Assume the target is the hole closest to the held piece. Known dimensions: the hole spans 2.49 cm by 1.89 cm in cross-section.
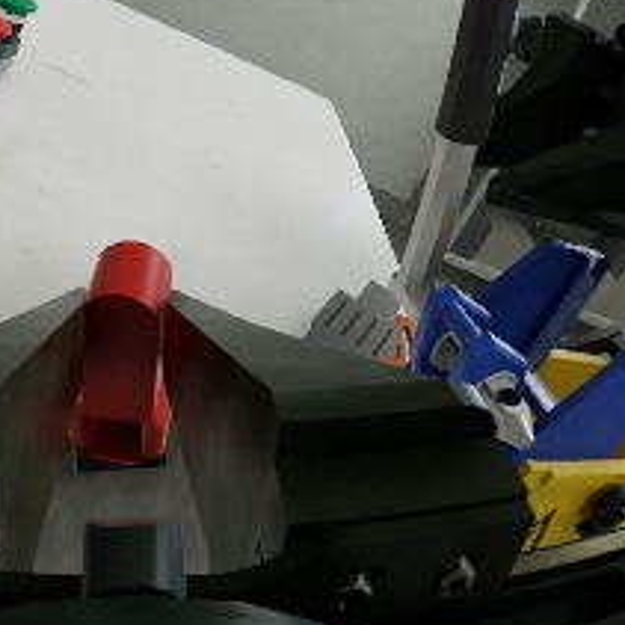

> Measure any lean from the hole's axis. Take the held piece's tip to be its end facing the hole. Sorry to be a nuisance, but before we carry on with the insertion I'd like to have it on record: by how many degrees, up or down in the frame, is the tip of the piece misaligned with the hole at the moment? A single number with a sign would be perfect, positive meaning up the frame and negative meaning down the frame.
-23°

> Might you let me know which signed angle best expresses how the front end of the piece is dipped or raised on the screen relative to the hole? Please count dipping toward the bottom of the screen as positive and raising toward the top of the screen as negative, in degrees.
+23°

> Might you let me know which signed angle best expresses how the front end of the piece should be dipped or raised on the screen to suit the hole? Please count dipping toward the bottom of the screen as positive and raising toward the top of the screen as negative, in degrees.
-23°

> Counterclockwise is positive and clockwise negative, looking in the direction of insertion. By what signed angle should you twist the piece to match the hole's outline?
+16°

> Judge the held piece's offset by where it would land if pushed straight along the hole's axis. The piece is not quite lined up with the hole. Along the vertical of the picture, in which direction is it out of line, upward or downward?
Downward

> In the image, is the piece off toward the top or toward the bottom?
Bottom

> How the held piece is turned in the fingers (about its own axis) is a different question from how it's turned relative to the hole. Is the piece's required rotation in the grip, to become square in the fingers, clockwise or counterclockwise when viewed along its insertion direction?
Counterclockwise

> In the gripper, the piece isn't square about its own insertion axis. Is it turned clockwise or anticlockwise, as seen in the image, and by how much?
clockwise, 11°

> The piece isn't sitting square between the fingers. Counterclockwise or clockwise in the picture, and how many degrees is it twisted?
Clockwise, 11°

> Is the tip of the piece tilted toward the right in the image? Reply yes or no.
no

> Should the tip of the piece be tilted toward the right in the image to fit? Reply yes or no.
yes
